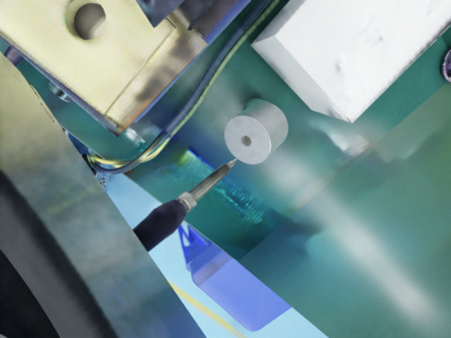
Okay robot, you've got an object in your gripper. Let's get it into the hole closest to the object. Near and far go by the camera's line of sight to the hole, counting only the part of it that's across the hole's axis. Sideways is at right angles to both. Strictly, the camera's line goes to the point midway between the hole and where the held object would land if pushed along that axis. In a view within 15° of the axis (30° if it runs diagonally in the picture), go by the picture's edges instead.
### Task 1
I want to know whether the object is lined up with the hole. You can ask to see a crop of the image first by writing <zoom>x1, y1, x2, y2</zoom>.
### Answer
<zoom>210, 100, 310, 200</zoom>
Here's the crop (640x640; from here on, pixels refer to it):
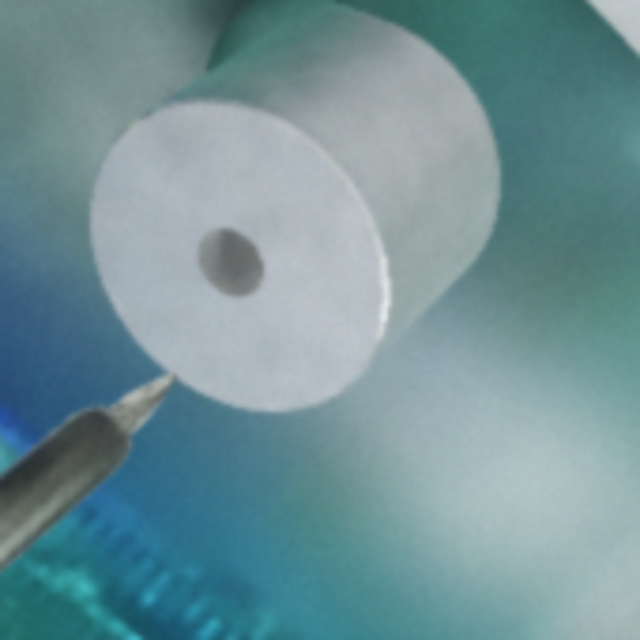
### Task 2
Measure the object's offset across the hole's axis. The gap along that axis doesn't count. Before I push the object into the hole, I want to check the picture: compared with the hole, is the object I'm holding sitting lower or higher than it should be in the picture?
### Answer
lower
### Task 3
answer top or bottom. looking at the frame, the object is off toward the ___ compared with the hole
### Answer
bottom
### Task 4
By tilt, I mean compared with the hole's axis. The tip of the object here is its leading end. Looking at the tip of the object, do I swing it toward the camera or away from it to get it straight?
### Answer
Away
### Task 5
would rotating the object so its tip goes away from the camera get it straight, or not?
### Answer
yes
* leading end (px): (173, 376)
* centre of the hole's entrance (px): (230, 263)
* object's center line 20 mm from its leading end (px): (83, 452)
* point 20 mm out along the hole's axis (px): (151, 327)
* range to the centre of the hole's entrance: 23.7 cm
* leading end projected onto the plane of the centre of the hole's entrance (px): (252, 308)
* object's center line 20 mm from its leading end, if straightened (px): (86, 451)
